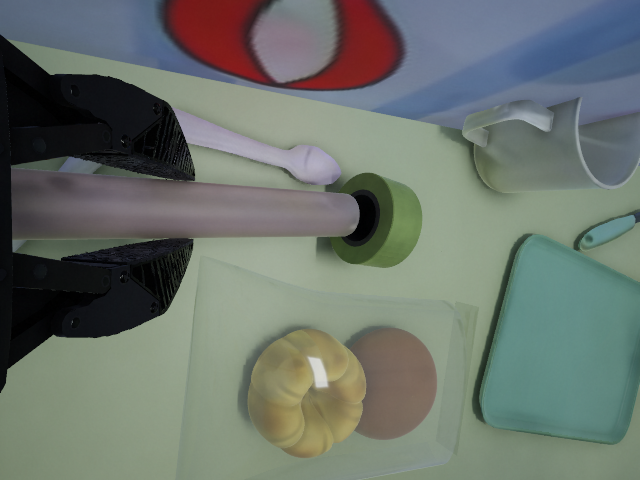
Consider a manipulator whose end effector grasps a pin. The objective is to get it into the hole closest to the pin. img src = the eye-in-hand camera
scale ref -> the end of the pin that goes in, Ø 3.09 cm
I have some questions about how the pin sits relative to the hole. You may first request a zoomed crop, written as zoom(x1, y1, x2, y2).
zoom(210, 110, 440, 340)
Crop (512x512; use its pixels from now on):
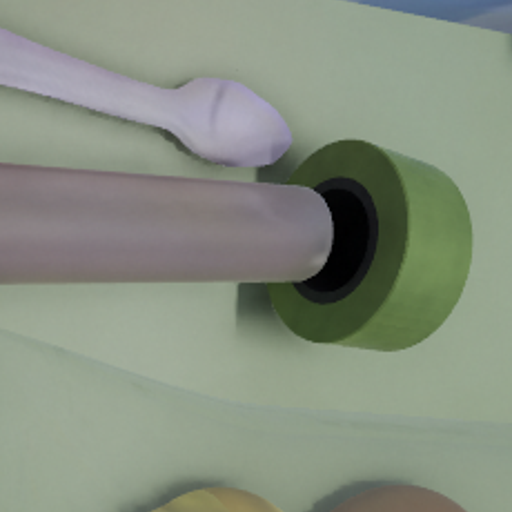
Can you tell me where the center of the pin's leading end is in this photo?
[304, 234]
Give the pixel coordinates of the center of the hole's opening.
[329, 240]
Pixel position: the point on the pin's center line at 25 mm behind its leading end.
[240, 232]
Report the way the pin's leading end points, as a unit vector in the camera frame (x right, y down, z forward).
[0.81, -0.01, 0.59]
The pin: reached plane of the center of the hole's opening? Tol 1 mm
No
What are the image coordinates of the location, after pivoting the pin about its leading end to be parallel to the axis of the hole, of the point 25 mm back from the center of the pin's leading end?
[242, 219]
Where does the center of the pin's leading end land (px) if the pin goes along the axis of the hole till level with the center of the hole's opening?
[334, 241]
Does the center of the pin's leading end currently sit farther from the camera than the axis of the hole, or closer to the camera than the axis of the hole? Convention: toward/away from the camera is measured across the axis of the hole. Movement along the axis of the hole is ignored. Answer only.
Closer
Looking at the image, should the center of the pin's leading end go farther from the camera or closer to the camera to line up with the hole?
Farther
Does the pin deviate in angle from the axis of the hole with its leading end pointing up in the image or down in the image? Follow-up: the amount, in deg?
8.8 degrees up
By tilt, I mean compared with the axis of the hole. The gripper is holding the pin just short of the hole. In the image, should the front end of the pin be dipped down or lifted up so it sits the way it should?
down
